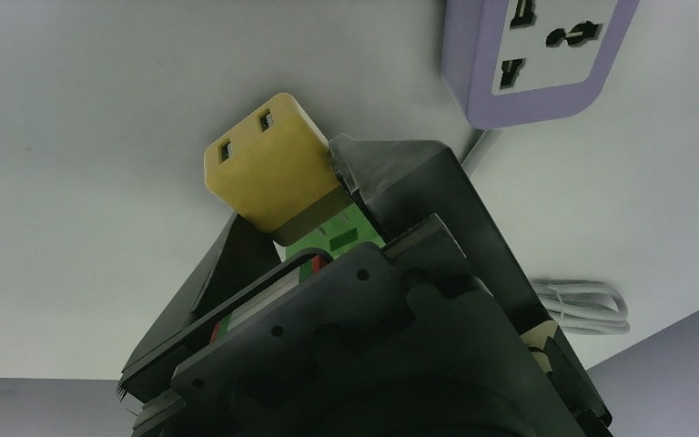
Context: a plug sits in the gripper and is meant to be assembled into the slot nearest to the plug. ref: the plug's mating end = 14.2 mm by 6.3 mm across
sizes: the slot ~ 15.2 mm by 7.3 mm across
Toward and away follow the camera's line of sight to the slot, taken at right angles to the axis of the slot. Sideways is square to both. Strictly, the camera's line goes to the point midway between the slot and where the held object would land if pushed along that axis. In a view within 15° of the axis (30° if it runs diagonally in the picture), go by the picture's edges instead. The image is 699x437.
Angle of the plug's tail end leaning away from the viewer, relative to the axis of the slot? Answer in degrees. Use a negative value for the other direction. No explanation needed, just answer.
-1
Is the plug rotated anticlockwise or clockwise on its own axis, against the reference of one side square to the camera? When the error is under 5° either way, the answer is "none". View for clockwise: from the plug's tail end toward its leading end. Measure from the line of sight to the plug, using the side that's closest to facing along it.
clockwise
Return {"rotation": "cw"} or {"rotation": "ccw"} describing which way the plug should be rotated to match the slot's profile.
{"rotation": "cw"}
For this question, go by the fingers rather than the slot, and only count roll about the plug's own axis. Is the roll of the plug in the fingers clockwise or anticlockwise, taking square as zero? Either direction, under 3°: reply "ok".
ok
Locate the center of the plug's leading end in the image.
(335, 226)
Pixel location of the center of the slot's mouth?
(343, 239)
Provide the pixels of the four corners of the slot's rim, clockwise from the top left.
(329, 240), (356, 227), (358, 238), (330, 252)
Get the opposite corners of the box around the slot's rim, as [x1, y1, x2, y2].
[329, 227, 358, 252]
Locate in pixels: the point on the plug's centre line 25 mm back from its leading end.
(304, 195)
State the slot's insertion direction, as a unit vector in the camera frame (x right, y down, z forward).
[0.50, 0.54, 0.68]
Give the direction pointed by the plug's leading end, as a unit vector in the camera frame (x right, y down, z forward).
[0.49, 0.53, 0.69]
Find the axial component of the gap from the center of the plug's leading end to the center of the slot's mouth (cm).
0.88
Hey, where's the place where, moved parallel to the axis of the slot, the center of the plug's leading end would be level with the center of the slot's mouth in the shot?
(345, 236)
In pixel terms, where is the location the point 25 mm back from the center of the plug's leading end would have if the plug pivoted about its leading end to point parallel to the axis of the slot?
(304, 194)
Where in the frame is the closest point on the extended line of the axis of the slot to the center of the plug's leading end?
(333, 230)
